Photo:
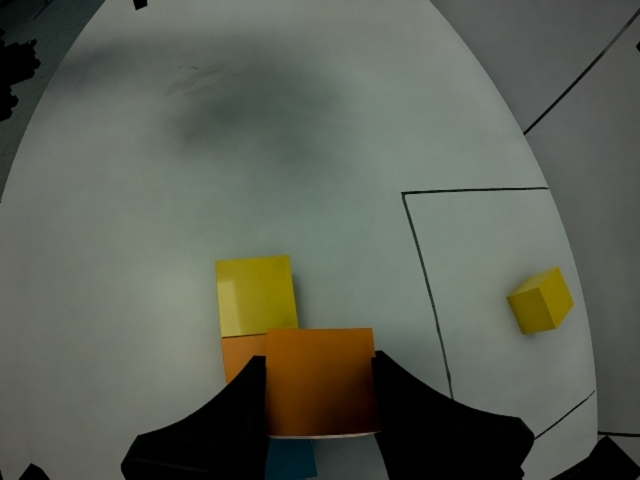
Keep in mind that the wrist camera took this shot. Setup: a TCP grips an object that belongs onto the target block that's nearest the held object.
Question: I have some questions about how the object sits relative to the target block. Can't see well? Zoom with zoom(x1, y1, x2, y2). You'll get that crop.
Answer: zoom(190, 210, 460, 480)
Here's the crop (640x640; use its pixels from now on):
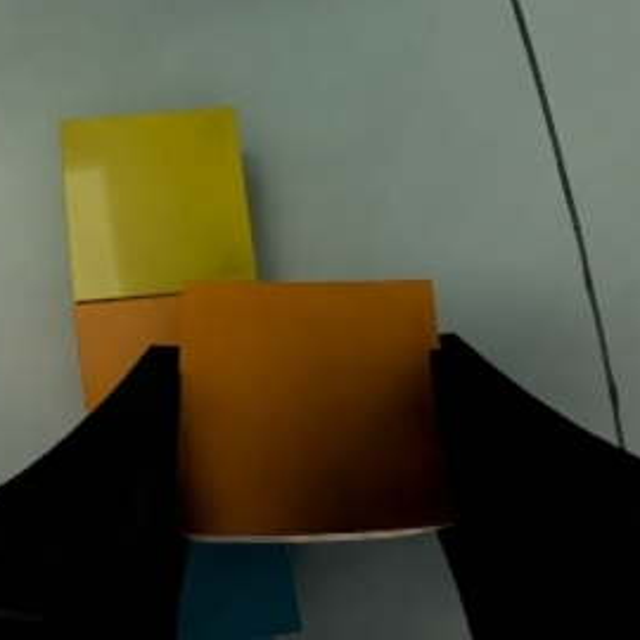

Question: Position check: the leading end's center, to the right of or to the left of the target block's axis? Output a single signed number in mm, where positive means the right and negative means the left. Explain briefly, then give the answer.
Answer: Leading end at [298, 445], target block at [178, 388]
Gap along the axis ≈ 10.1 mm
Pushed straight on, it lands at [290, 437]
Its miss has a component of 111.9 px to the right
Scale that way ≈ 4.75 px/mm
Offset = 111.9 / 4.75 = 23.6 mm
Final answer: +23.6

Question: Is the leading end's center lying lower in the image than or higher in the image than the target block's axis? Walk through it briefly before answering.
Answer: Leading end at [298, 445], target block at [178, 388]
Gap along the axis ≈ 10.1 mm
Pushed straight on, it lands at [290, 437]
Its miss has a component of 48.1 px toward the bottom of the picture
Scale that way ≈ 4.56 px/mm
Offset = 48.1 / 4.56 = 10.5 mm
Final answer: lower

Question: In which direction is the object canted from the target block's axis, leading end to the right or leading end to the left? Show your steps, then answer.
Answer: Leading end at [298, 445]
30 mm back along its center line: [309, 416]
If it were straight, that would be at [332, 474]
The difference has a component of 20.9 px to the left
At about 6.19 px/mm, that's 20.9 / 6.19 = 3.4 mm
Its tail end leans asin(3.4 / 30) = 7° that way, so its leading end points to the right
Final answer: right

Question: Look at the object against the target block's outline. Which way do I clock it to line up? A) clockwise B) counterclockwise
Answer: B

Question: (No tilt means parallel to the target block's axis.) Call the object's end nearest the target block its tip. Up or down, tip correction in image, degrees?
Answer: Up 19°

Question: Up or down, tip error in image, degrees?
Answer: Down 19°

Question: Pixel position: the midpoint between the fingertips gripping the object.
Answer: [306, 381]

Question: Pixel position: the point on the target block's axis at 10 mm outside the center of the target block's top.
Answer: [179, 393]

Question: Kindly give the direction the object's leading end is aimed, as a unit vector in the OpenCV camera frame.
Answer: [-0.07, 0.64, 0.77]

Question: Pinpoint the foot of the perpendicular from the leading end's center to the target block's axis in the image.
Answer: [179, 393]
